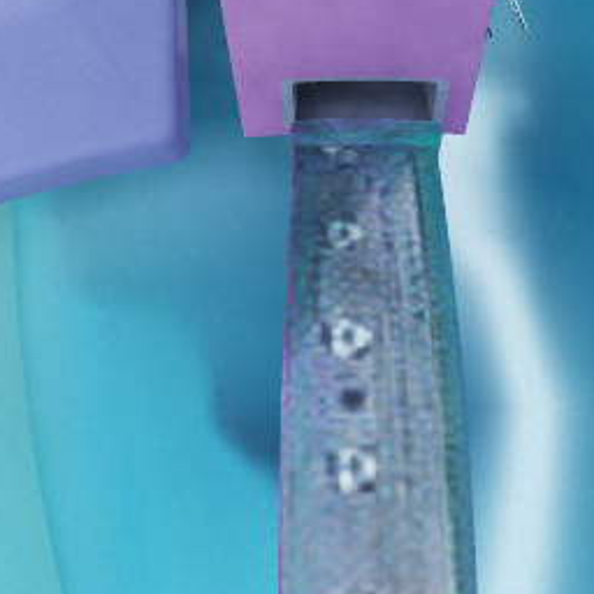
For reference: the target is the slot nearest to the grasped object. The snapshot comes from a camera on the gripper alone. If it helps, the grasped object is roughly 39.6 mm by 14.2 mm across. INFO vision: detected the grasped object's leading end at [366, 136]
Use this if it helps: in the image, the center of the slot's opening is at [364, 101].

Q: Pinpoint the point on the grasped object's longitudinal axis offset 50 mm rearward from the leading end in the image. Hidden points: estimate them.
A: [371, 271]
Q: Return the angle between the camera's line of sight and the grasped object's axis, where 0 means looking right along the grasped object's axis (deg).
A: 40 degrees
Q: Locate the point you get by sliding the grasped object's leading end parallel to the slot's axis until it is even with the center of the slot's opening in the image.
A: [362, 94]
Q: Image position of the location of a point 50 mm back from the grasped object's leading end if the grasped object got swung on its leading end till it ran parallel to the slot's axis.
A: [375, 271]
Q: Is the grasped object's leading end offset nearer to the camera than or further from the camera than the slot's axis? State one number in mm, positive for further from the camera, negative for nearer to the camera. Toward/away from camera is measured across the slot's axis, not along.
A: -2.8
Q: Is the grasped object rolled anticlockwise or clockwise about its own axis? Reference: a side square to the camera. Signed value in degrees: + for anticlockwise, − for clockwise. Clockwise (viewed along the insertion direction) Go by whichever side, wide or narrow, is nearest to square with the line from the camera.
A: -3
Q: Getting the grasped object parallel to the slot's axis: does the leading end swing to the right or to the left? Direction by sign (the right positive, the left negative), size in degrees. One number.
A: -1
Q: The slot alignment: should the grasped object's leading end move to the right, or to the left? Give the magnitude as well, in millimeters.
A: Right, 0.4 mm
